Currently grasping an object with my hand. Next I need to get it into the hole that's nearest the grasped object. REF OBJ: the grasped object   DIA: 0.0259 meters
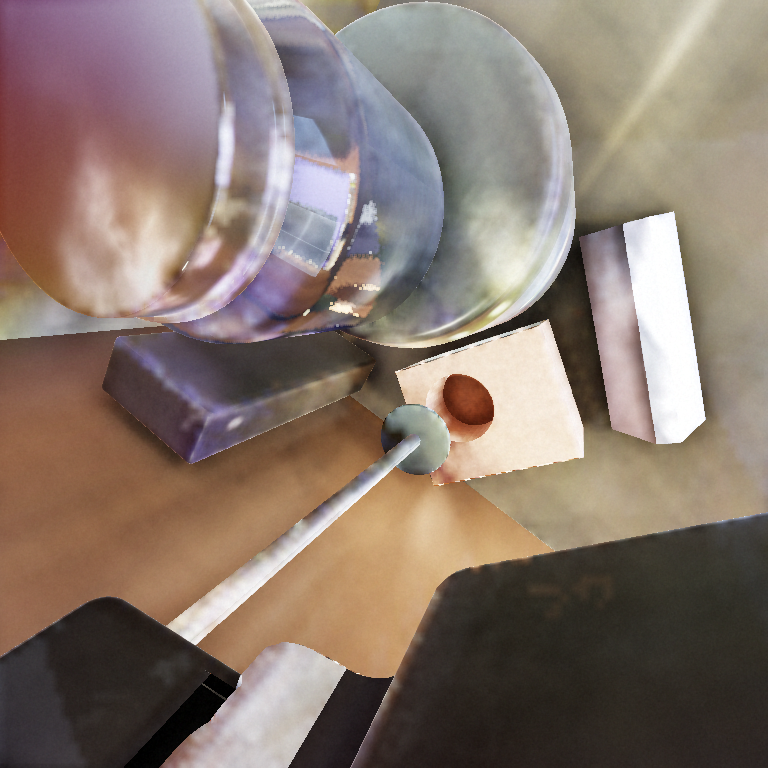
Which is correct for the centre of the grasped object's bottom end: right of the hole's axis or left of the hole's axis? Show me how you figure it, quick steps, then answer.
Leading end at [415, 438], hole at [458, 408]
Gap along the axis ≈ 33.7 mm
Pushed straight in, it lands at [441, 416]
Its miss has a component of 16.8 px left
Scale that way ≈ 2.33 px/mm
Offset = 16.8 / 2.33 = 7.2 mm
Answer: left
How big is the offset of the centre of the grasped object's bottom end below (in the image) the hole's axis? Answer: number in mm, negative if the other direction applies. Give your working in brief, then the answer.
Leading end at [415, 438], hole at [458, 408]
Gap along the axis ≈ 33.7 mm
Pushed straight in, it lands at [441, 416]
Its miss has a component of 9.2 px down in the image
Scale that way ≈ 2.3 px/mm
Offset = 9.2 / 2.3 = 4.0 mm
Answer: +4.0
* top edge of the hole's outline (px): [459, 374]
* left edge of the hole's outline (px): [425, 405]
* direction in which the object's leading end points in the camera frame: [0.40, -0.17, 0.90]
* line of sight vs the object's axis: 26°
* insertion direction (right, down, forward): [0.39, -0.18, 0.90]
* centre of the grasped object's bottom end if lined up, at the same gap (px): [435, 430]
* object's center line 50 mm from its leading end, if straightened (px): [351, 494]
